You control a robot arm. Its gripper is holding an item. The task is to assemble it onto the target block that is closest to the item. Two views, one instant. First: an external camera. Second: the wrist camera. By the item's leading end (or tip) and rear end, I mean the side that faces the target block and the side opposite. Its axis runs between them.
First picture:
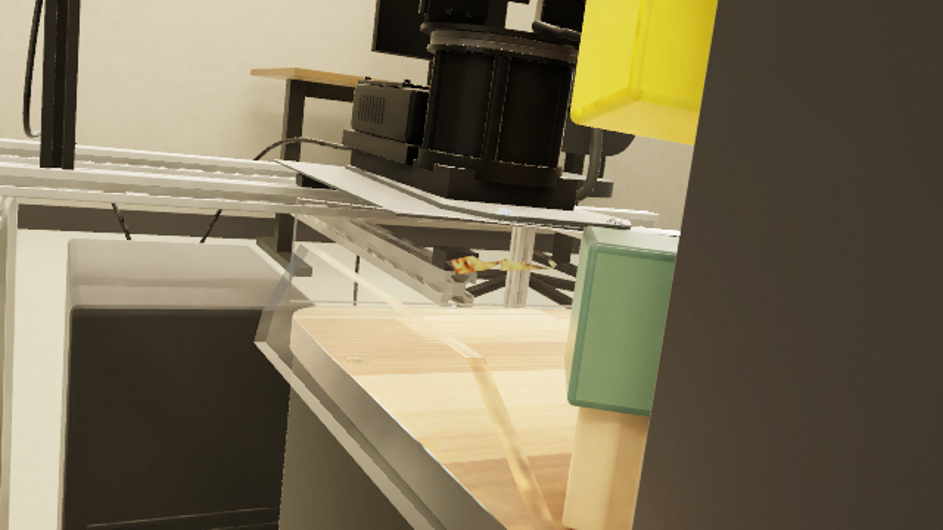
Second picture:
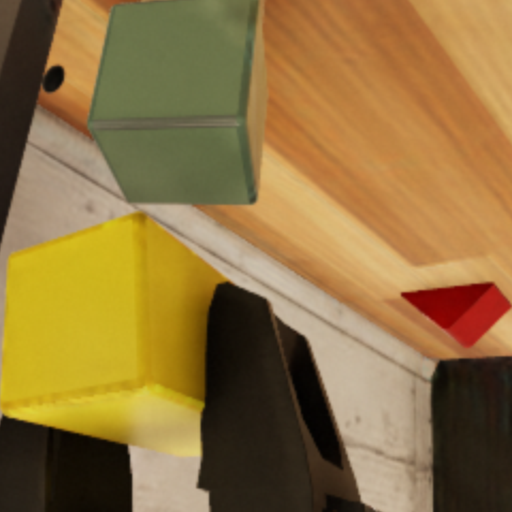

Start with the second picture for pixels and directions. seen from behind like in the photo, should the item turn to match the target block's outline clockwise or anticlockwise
clockwise
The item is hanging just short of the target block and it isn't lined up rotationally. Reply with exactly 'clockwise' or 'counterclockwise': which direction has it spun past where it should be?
counterclockwise
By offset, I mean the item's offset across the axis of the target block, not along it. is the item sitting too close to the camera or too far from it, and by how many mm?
too far from the camera, 12.3 mm
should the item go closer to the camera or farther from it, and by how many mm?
closer to the camera, 12.3 mm
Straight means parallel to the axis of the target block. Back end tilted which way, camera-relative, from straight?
Toward the camera.
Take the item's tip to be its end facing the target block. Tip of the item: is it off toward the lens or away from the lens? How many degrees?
Away from the lens, 2.8°
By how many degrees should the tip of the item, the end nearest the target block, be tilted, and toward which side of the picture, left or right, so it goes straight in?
9.7° to the right
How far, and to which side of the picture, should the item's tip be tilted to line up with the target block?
9.7° to the right
